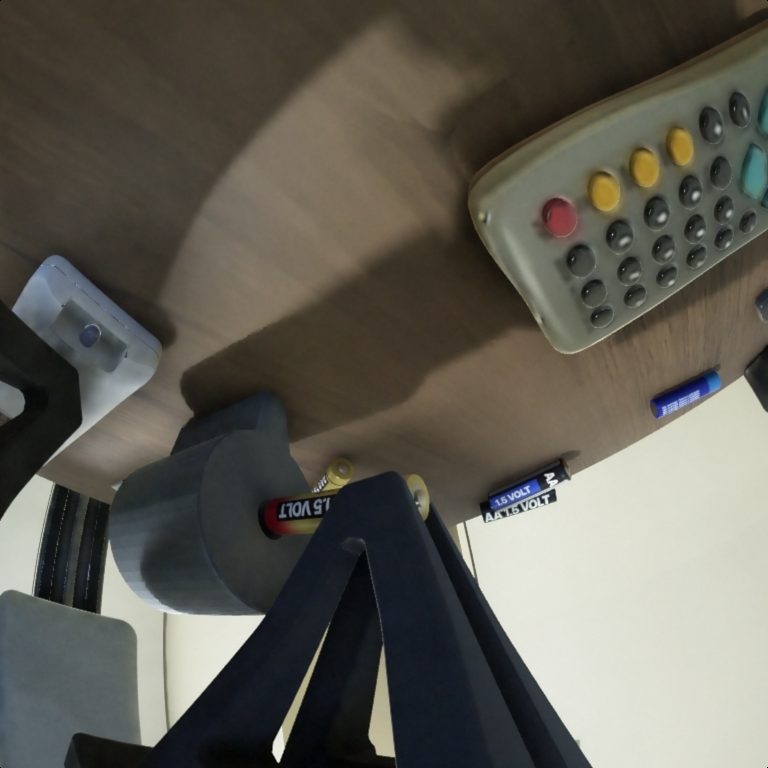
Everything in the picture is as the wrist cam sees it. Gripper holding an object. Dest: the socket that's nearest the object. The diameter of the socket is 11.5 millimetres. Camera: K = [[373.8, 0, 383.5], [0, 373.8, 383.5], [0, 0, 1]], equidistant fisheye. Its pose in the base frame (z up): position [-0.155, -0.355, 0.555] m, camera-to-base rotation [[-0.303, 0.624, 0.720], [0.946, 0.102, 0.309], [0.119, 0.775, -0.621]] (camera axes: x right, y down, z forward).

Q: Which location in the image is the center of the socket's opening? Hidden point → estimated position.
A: [271, 519]
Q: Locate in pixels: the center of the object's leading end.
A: [278, 516]
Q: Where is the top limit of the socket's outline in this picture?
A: [266, 498]
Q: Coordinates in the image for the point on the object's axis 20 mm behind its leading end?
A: [332, 510]
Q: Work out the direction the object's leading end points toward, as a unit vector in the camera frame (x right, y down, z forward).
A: [-0.83, 0.29, 0.48]
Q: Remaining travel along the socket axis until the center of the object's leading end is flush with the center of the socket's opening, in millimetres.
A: 1.0 mm
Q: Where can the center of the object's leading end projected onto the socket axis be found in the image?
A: [274, 518]
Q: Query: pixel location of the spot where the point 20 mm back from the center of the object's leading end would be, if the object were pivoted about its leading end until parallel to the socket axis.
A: [341, 501]
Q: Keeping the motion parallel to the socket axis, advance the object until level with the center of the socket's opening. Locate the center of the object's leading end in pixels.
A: [275, 517]
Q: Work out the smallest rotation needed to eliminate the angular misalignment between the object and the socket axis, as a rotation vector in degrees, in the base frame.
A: [-7, -7, -10]
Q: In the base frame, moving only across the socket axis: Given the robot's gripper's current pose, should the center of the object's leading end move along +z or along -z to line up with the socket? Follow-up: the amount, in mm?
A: +z, 1.2 mm
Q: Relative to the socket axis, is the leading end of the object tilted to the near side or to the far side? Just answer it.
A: far side
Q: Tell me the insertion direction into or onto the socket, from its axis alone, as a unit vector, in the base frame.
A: [0.67, -0.74, 0.00]
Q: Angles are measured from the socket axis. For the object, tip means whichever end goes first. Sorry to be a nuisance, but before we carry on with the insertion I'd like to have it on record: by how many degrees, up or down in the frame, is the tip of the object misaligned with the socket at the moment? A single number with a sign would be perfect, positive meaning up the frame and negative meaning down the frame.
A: +5°
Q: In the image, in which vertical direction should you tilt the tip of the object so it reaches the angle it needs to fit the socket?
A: Down
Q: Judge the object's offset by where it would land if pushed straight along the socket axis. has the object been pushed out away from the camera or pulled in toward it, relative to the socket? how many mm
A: pushed out away from the camera, 1.9 mm
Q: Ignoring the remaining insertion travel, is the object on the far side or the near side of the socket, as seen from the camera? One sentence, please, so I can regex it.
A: It is on the far side.
